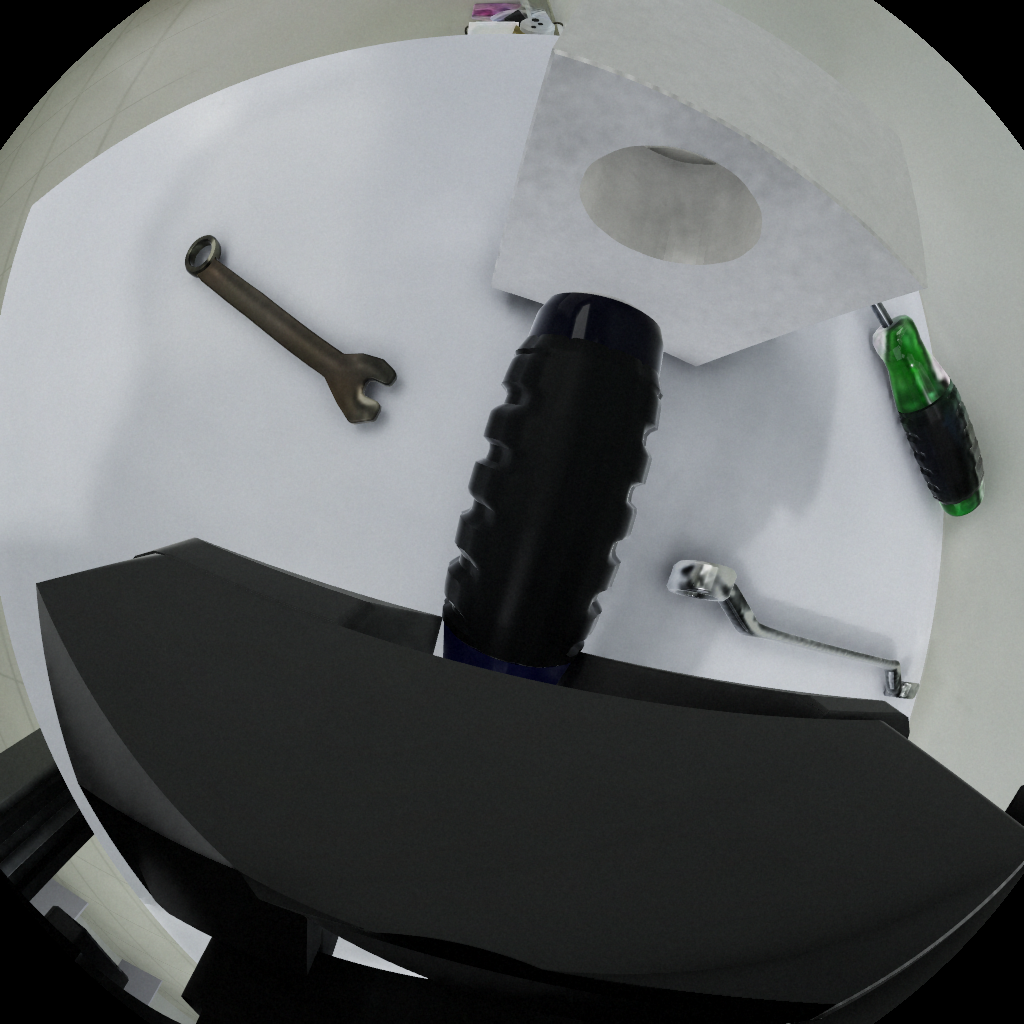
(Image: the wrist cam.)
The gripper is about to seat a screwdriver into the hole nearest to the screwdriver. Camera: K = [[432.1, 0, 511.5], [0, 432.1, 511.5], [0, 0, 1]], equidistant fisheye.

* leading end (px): (607, 307)
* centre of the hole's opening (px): (670, 212)
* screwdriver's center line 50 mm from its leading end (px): (542, 530)
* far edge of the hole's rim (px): (655, 258)
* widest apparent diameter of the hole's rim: 187 px
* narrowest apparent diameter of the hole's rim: 112 px
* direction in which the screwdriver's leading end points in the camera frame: [0.28, -0.95, -0.15]
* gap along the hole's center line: 22.0 mm
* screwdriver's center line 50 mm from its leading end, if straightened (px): (541, 533)
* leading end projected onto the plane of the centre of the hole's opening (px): (627, 229)
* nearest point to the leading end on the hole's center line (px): (651, 295)
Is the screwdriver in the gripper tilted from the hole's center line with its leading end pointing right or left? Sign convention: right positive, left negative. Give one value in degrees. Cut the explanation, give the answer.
0
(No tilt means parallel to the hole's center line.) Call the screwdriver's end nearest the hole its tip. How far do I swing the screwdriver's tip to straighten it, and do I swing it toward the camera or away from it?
5°, away from the camera
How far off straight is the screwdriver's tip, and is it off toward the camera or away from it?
5°, toward the camera
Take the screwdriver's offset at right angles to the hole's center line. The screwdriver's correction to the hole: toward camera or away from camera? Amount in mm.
Toward camera, 10.6 mm.
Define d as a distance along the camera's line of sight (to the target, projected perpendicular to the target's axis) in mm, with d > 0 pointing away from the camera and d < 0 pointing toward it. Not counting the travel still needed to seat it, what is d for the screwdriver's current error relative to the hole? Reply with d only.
10.6
